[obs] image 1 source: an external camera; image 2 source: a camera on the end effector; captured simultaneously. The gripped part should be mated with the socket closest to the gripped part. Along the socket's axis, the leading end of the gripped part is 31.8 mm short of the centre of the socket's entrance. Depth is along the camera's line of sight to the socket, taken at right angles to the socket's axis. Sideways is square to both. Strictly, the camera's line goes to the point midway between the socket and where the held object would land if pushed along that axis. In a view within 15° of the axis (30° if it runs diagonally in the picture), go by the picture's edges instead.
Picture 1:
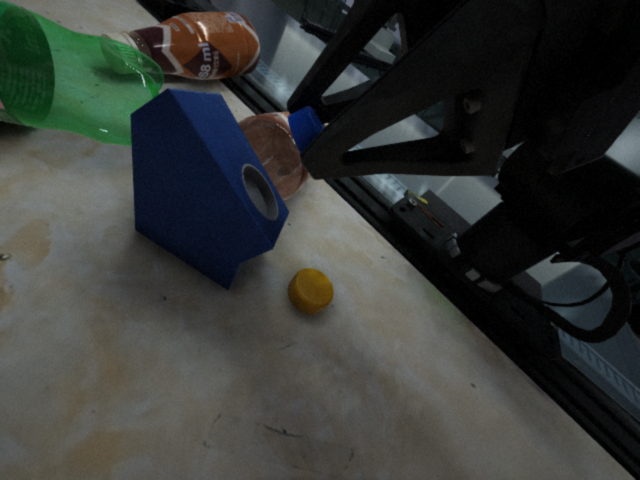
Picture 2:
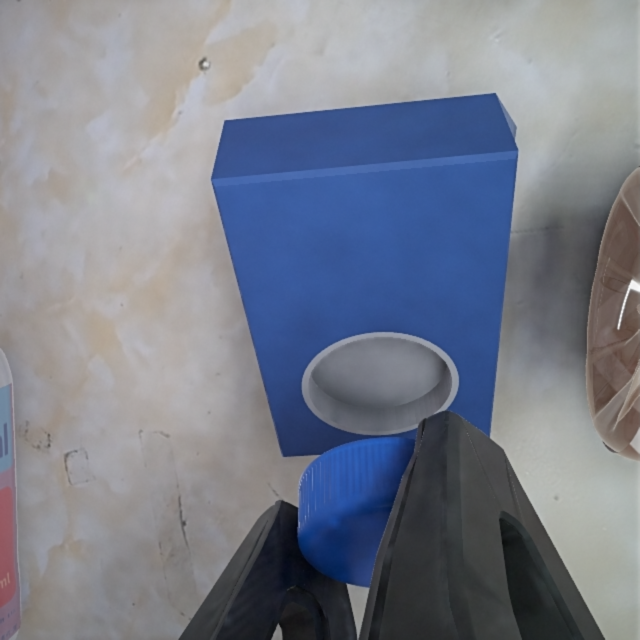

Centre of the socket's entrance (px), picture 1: (261, 192)
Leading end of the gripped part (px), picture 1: (303, 145)
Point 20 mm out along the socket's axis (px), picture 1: (293, 176)
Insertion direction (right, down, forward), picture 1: [-0.89, 0.37, 0.25]
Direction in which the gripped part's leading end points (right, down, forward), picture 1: [-0.90, 0.35, 0.27]
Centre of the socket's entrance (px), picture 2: (379, 387)
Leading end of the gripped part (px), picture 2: (387, 489)
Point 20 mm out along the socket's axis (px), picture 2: (385, 467)
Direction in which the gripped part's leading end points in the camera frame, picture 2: [0.03, -0.70, 0.71]
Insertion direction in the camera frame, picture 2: [0.01, -0.69, 0.72]
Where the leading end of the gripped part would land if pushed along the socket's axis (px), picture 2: (377, 351)
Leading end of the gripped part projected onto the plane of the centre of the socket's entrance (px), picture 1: (250, 173)

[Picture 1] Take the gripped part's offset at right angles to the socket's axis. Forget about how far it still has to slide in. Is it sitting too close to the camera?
Yes

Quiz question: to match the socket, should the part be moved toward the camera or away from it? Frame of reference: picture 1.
Away from it

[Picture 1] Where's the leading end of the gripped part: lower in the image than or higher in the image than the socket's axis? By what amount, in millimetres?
11.1 mm higher

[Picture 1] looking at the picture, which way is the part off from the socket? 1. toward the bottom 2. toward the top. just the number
2

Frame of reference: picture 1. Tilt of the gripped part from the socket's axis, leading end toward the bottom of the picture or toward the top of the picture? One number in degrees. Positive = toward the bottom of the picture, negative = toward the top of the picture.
-1

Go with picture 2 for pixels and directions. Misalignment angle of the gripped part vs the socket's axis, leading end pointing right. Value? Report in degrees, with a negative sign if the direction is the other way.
1
